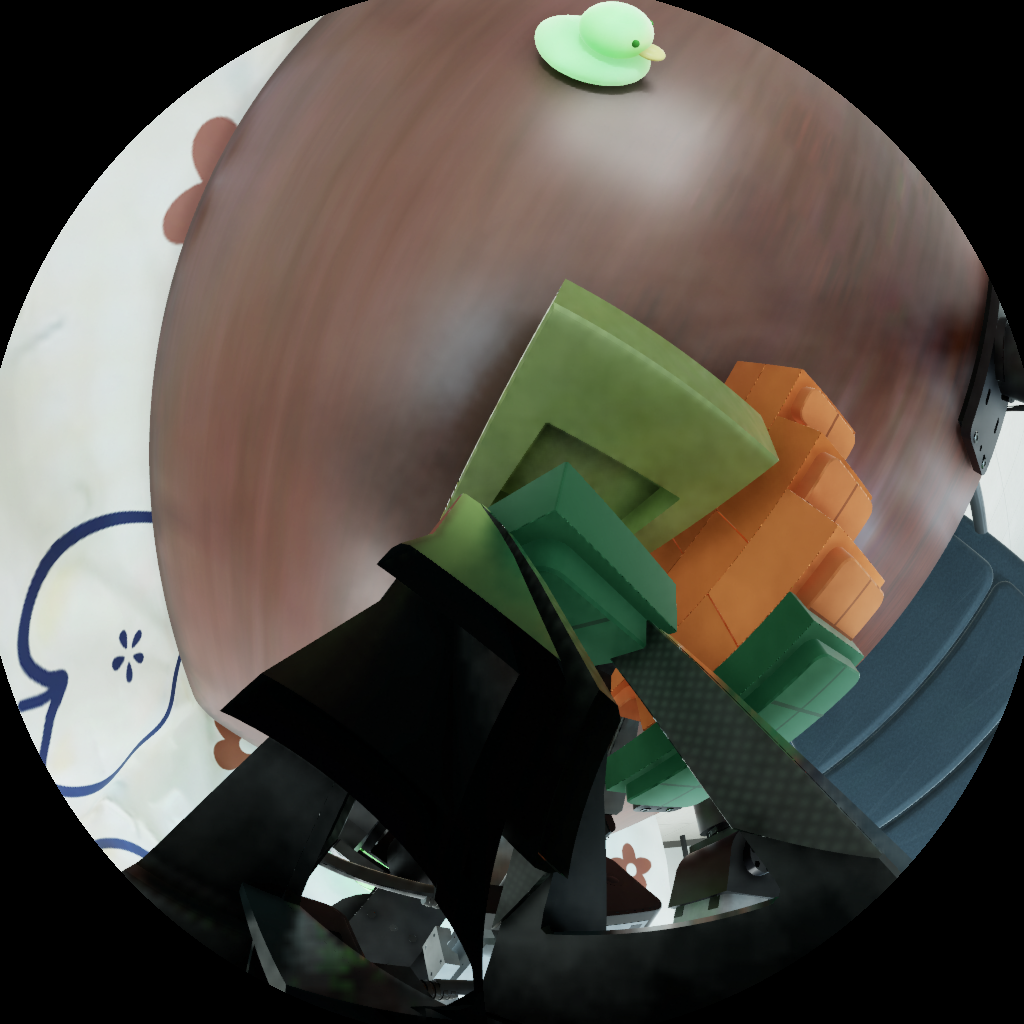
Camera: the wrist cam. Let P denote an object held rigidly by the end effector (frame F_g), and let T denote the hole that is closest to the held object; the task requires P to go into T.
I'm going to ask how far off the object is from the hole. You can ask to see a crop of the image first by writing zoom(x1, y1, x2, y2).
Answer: zoom(330, 170, 920, 760)
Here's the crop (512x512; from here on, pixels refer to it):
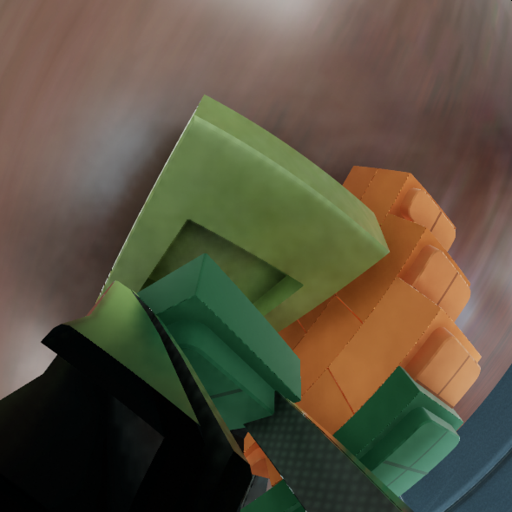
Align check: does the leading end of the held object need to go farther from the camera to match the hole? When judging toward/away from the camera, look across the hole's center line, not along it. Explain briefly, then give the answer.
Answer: Leading end at (194, 341), hole at (214, 290)
Gap along the axis ≈ 24.2 mm
Pushed straight in, it lands at (210, 258)
Its miss has a component of 31.4 px closer to the camera
Scale that way ≈ 2.64 px/mm
Offset = 31.4 / 2.64 = 11.9 mm
=> Yes
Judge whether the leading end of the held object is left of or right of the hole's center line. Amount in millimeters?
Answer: Left, 2.4 mm
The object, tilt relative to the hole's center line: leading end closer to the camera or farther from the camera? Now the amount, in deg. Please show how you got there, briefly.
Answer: Leading end at (194, 341)
10 mm back along its center line: (184, 384)
If it were straight, that would be at (184, 387)
The difference has a component of 2.3 px closer to the camera
At about 2.12 px/mm, that's 2.3 / 2.12 = 1.1 mm
Its back end leans asin(1.1 / 10) = 6° that way, so its leading end points farther from the camera
=> Farther, 6°
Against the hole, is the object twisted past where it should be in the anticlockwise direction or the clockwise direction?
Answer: clockwise
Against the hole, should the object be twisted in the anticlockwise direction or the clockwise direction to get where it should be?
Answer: anticlockwise
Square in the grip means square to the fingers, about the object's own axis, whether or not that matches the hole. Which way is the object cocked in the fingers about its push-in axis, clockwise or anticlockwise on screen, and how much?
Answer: clockwise, 9°
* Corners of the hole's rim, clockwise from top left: (187, 218), (304, 285), (231, 339), (135, 295)
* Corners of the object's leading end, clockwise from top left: (90, 320), (205, 251), (301, 360), (186, 393)
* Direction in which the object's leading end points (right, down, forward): [0.25, -0.69, 0.68]
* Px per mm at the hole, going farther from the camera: 2.4
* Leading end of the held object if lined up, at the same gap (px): (199, 369)
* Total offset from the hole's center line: 12.1 mm
